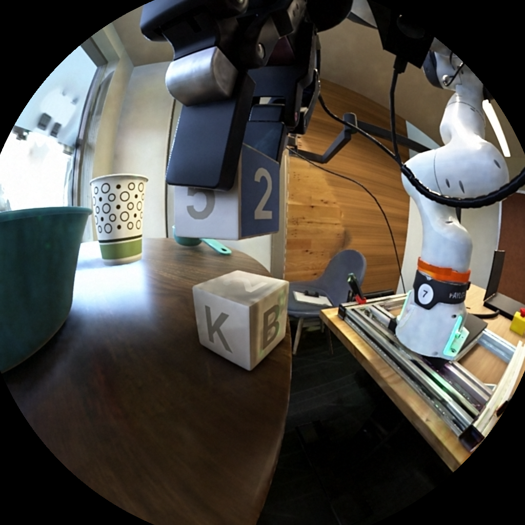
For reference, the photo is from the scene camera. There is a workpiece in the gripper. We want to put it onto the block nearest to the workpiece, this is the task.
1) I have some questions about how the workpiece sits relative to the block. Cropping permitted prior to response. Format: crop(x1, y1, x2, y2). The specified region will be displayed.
crop(140, 120, 380, 360)
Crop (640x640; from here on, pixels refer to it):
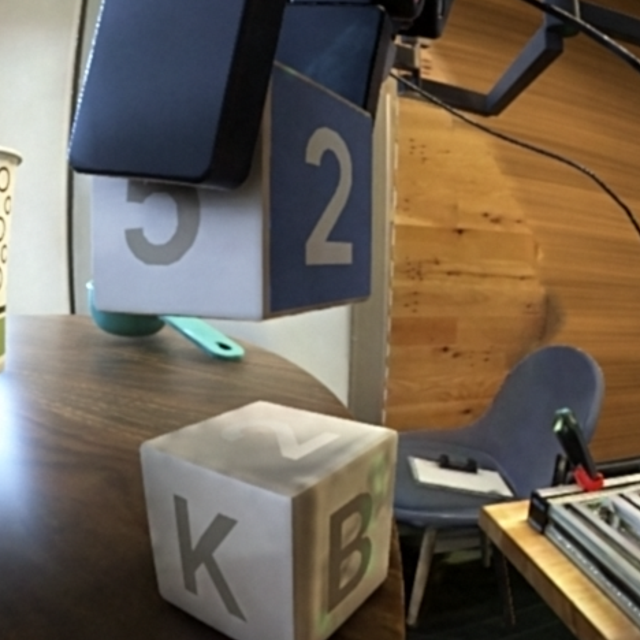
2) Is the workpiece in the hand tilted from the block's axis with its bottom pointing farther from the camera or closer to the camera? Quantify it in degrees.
0°
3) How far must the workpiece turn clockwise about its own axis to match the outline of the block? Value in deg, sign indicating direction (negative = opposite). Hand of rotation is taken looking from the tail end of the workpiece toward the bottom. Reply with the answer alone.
5
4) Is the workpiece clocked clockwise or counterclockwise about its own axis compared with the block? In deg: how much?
counterclockwise, 5°
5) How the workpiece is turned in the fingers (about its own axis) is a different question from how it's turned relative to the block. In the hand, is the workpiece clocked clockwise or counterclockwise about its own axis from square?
clockwise
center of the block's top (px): [272, 436]
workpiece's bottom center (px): [236, 305]
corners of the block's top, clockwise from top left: [136, 441], [259, 398], [401, 428], [292, 497]
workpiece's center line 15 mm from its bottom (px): [236, 200]
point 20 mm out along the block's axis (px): [271, 305]
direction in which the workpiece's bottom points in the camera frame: [-0.01, 0.97, 0.24]
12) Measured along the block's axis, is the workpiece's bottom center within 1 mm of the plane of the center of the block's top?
no
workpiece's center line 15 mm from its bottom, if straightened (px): [237, 200]
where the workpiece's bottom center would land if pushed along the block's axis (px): [239, 438]
